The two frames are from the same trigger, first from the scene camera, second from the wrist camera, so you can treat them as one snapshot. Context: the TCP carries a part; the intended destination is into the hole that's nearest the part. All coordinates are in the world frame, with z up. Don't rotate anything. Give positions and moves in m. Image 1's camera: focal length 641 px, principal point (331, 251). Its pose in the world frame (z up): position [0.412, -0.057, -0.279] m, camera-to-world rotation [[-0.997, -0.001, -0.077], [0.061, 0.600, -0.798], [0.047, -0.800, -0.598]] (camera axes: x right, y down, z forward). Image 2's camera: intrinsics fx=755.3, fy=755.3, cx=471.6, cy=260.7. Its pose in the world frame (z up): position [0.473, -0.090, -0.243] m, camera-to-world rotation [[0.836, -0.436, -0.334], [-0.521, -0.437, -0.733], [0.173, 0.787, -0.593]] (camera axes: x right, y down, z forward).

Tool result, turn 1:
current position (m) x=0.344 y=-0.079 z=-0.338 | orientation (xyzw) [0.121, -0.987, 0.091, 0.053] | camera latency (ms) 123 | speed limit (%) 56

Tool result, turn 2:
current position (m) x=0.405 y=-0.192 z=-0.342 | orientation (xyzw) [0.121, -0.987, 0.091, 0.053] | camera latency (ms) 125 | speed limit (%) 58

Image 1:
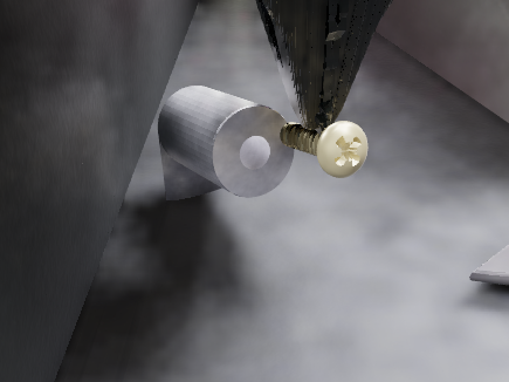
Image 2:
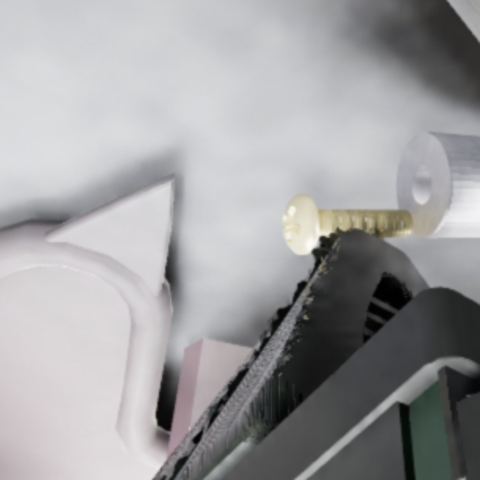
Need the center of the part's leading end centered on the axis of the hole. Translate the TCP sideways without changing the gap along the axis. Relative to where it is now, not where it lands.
x=0.008 y=0.006 z=-0.002
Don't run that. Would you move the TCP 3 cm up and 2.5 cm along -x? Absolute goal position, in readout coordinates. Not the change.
x=0.380 y=-0.192 z=-0.312
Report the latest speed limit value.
58%
